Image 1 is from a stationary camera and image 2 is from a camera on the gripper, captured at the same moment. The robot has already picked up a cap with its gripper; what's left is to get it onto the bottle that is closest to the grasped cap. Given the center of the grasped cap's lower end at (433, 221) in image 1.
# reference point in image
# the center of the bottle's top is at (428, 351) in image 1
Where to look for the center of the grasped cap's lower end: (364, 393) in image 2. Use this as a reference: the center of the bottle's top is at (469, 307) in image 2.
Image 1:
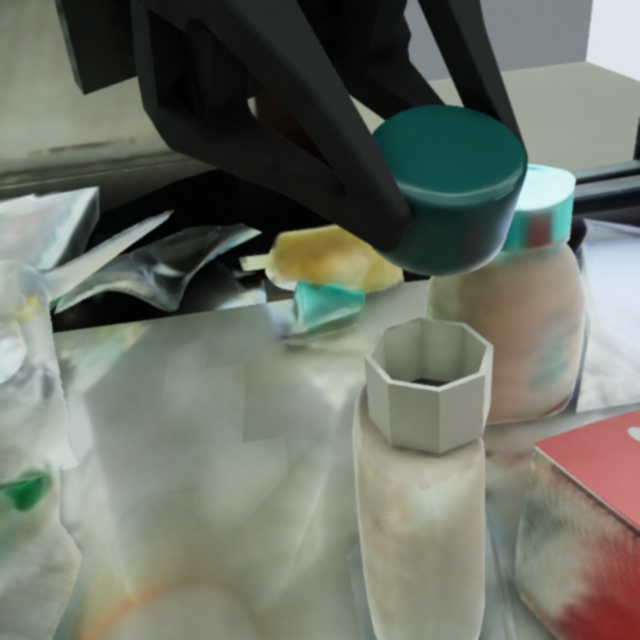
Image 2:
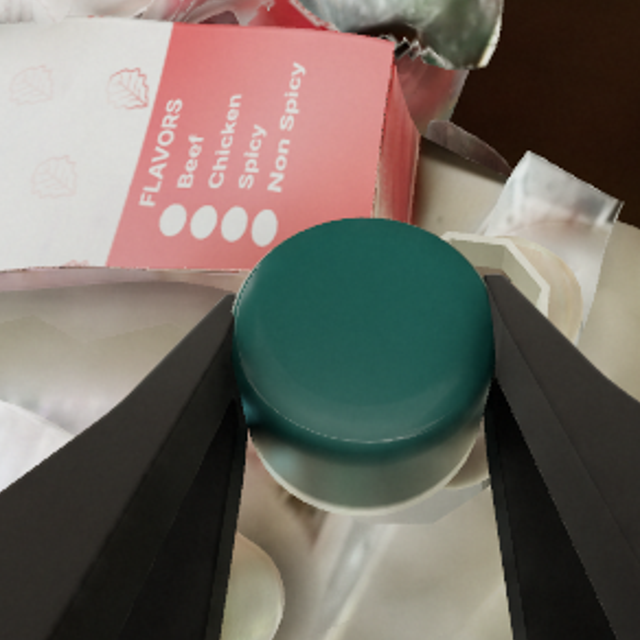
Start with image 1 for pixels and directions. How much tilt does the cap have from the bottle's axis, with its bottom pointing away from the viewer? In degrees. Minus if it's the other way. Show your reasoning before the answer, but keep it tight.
If it were straight, the cap would be seen about 66° from end-on
It's seen about 46° from end-on
Its top leans 66 - 46 = 20° toward the viewer, so its bottom points away from the viewer
Answer: 20

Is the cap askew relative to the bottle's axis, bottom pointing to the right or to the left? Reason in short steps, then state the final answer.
Bottom at (433, 221)
20 mm back along its center line: (445, 157)
If it were straight, that would be at (433, 141)
The difference has a component of 12.0 px to the right
At about 4.49 px/mm, that's 12.0 / 4.49 = 2.7 mm
Its top leans asin(2.7 / 20) = 8° that way, so its bottom points to the left
Answer: left

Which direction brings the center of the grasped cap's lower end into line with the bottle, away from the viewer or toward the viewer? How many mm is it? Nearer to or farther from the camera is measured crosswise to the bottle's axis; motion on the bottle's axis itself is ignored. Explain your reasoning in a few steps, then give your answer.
Bottom at (433, 221), bottle at (428, 351)
Gap along the axis ≈ 22.3 mm
Pushed straight on, it lands at (433, 299)
Its miss has a component of 51.7 px away from the viewer
Scale that way ≈ 2.16 px/mm
Offset = 51.7 / 2.16 = 23.9 mm
Answer: 23.9 mm toward
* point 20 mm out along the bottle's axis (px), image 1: (428, 276)
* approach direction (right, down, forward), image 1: [0.09, 0.84, 0.53]
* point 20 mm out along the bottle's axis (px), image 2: (468, 281)
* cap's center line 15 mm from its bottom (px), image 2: (364, 342)
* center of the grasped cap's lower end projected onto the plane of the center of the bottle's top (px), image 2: (381, 406)

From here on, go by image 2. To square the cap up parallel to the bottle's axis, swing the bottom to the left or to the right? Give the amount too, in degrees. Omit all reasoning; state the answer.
7 deg right

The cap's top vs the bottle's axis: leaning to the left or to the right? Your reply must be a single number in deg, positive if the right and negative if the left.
7

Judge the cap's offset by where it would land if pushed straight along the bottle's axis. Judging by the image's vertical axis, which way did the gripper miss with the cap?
Down

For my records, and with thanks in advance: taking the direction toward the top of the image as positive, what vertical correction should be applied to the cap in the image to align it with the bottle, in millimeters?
+17.4 mm
